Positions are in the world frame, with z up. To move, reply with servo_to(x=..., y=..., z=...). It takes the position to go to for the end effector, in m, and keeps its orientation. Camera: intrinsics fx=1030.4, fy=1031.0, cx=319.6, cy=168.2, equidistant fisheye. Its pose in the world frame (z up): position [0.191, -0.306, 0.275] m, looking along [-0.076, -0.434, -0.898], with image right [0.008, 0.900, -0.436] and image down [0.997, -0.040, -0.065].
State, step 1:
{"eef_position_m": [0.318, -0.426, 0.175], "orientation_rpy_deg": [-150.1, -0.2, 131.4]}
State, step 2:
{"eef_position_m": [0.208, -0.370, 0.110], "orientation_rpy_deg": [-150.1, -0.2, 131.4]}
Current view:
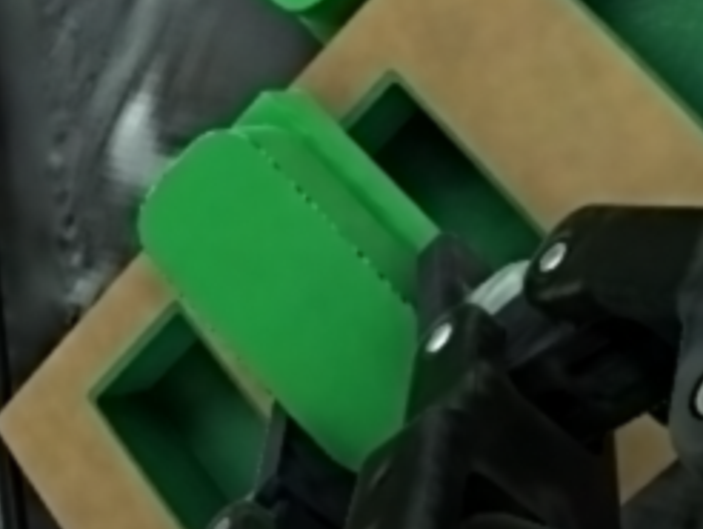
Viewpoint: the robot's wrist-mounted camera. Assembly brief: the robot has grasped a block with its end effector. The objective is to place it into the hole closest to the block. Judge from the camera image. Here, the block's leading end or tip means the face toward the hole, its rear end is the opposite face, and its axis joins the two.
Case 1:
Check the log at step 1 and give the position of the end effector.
[0.318, -0.426, 0.175]
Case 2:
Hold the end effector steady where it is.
servo_to(x=0.208, y=-0.370, z=0.110)
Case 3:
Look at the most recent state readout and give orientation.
[-150.1, -0.2, 131.4]
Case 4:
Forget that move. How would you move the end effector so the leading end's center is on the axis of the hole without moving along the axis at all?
servo_to(x=0.206, y=-0.357, z=0.110)
